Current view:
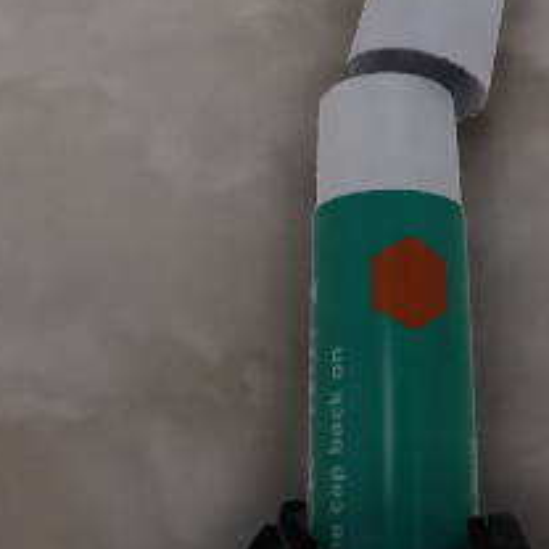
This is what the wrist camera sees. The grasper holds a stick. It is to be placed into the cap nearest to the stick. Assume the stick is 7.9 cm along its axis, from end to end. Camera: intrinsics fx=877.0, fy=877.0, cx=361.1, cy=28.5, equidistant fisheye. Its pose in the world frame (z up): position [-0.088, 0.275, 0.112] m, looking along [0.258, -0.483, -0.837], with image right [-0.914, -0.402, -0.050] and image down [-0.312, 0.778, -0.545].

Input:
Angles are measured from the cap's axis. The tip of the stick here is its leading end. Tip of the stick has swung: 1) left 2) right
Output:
1

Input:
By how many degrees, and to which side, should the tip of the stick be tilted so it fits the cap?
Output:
14° to the right

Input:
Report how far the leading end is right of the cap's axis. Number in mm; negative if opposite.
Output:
-3.2

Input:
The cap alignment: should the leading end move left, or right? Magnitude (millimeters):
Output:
Right, 3.2 mm

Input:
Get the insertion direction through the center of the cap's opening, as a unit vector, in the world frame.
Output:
[0.18, -0.98, 0.00]

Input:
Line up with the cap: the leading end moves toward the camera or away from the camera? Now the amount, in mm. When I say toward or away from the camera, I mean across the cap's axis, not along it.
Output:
Toward, 0.5 mm

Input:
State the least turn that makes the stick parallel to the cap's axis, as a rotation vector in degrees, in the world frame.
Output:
[0, 0, -14]

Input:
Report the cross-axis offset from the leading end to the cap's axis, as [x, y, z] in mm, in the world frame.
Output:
[-3.2, -0.6, 0.1]

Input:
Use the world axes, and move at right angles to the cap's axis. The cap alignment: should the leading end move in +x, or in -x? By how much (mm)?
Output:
-x, 3.2 mm
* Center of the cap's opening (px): x=415, y=87
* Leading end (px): x=386, y=104
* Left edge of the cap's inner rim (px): x=348, y=70
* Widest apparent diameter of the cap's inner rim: 135 px
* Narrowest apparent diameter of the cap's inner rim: 65 px
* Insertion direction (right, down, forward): [0.23, -0.82, 0.52]
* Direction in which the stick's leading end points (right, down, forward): [0.00, -0.84, 0.54]
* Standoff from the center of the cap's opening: 3.3 mm
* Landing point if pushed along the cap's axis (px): x=392, y=83
